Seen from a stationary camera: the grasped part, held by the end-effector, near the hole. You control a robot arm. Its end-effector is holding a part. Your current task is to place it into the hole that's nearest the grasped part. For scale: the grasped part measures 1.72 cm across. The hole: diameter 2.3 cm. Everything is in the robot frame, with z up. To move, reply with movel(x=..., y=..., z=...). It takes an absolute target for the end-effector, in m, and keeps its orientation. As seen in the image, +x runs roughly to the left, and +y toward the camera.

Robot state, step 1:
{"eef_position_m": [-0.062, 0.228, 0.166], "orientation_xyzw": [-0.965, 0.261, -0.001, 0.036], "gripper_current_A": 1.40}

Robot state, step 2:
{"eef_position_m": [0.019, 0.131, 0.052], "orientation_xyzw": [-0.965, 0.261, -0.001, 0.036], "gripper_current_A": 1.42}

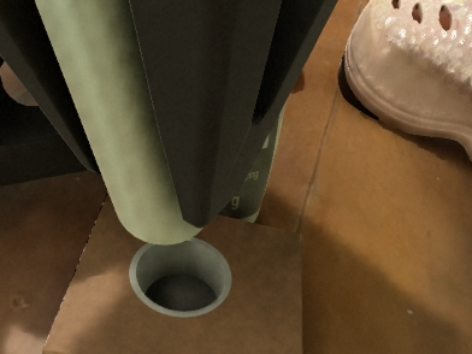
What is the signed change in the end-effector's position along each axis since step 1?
[0.081, -0.097, -0.114]
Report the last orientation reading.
[-0.965, 0.261, -0.001, 0.036]
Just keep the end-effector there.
movel(x=0.019, y=0.131, z=0.052)
